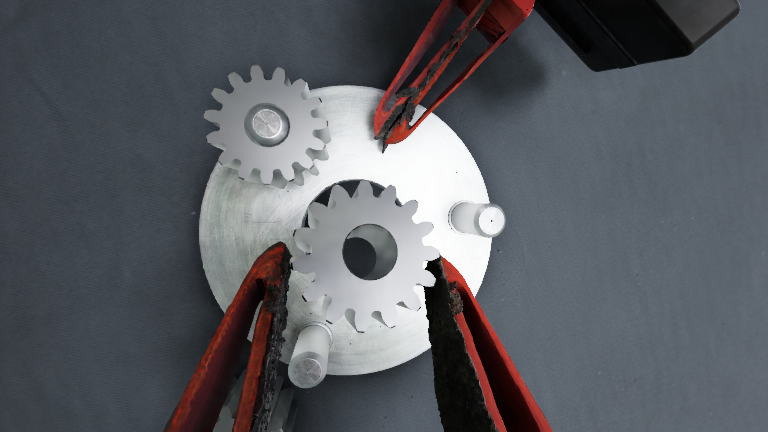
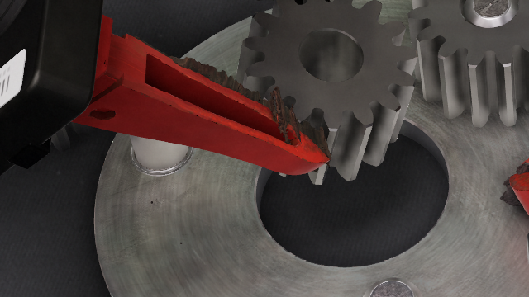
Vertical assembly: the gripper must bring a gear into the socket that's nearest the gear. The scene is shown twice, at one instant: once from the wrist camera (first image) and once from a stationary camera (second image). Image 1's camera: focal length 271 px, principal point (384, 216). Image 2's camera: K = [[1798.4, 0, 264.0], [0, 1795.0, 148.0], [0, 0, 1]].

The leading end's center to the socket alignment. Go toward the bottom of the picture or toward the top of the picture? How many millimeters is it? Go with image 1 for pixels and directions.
Up, 5.7 mm
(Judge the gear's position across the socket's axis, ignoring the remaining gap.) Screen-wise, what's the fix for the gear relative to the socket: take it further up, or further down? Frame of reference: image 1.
Take it further up on the screen.
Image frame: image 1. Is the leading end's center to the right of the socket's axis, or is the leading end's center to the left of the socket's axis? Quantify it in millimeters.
Left, 1.8 mm
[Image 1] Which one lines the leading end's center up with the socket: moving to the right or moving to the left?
Right
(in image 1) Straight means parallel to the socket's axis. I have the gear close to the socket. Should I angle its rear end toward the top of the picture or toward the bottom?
Bottom
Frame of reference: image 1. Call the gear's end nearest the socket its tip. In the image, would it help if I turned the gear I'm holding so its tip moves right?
Yes
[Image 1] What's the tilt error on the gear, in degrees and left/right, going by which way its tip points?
7° left
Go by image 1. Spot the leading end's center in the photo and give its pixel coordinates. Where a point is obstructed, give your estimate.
(356, 257)
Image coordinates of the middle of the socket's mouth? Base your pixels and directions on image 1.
(357, 233)
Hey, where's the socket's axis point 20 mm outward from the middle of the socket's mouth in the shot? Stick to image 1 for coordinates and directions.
(359, 238)
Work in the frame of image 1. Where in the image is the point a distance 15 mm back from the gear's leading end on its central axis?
(363, 254)
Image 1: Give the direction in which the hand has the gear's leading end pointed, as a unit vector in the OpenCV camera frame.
[-0.26, 0.22, 0.94]
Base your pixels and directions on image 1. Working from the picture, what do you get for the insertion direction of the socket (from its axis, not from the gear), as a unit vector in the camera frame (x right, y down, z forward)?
[-0.15, -0.04, 0.99]
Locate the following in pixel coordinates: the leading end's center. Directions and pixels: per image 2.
(315, 112)
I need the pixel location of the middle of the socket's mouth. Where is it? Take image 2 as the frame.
(351, 185)
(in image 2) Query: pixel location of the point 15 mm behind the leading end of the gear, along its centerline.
(324, 79)
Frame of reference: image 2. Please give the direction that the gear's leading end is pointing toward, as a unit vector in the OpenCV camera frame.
[-0.12, 0.53, 0.84]
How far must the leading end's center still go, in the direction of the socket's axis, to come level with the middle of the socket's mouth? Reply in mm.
29.4 mm
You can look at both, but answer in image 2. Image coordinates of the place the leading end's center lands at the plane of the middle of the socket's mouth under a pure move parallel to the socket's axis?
(329, 182)
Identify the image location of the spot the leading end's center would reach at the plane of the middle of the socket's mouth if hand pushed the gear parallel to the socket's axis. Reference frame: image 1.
(353, 245)
